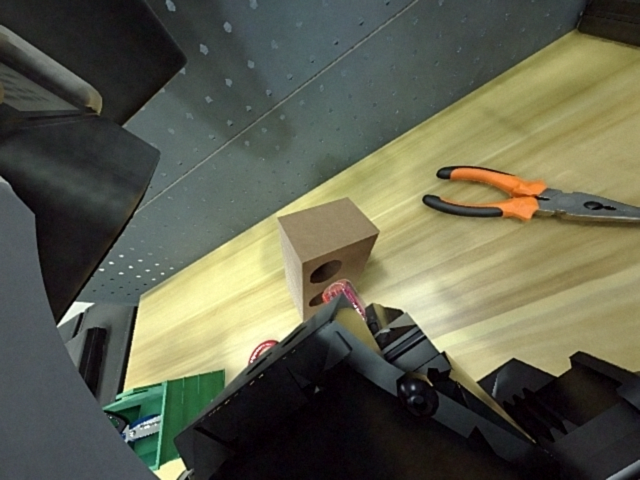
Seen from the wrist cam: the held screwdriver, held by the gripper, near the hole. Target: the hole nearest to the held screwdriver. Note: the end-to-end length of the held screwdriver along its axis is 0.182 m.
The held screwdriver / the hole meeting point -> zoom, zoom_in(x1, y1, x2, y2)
zoom_in(280, 250, 380, 350)
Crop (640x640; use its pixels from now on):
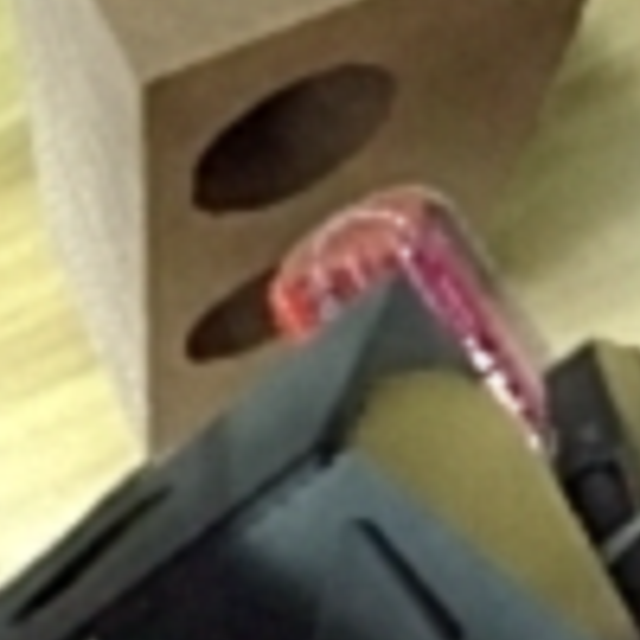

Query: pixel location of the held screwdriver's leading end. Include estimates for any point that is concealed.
[351, 238]

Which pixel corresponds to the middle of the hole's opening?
[297, 141]

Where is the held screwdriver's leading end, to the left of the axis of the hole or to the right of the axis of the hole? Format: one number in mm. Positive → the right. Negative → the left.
-0.5

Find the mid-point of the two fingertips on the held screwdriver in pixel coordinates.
[532, 497]

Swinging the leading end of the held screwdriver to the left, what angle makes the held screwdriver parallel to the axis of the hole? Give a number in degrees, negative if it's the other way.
0

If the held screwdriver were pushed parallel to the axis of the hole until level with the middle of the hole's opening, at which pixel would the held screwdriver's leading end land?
[296, 148]

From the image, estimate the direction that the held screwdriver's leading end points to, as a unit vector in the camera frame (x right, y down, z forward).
[-0.47, -0.69, 0.56]

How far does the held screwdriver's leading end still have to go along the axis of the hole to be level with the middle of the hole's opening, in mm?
12.3 mm

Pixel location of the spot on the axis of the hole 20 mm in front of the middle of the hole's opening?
[390, 292]
